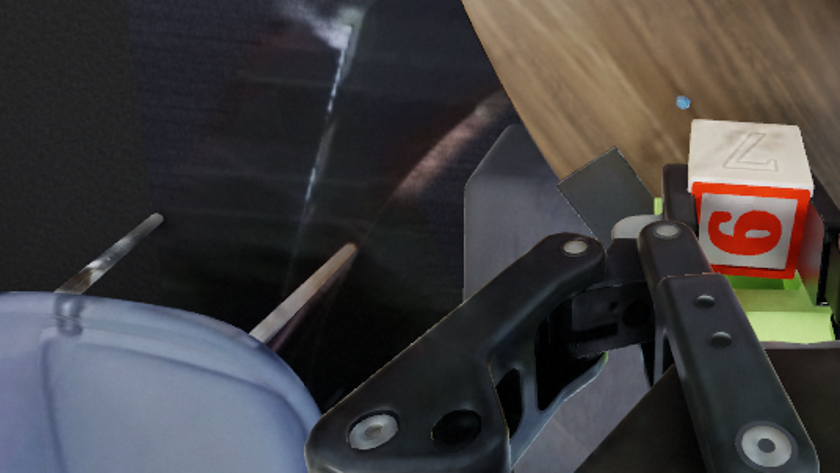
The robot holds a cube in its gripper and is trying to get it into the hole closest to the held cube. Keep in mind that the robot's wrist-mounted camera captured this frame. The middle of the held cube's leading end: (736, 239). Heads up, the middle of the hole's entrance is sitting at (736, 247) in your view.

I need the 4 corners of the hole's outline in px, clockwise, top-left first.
(679, 211), (781, 213), (802, 290), (682, 288)
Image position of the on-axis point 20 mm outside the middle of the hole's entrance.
(742, 190)
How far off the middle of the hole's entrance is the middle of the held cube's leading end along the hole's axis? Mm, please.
2.3 mm
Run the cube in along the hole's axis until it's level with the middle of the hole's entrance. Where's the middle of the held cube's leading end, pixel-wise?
(736, 246)
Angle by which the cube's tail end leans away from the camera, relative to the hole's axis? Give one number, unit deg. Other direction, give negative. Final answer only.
0.2
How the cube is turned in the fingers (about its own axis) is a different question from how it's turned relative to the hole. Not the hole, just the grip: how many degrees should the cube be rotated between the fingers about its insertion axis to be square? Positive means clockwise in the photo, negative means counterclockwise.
-5.9°
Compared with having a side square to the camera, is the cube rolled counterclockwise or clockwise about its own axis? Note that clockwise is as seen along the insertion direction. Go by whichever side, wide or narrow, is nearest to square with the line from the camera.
Counterclockwise
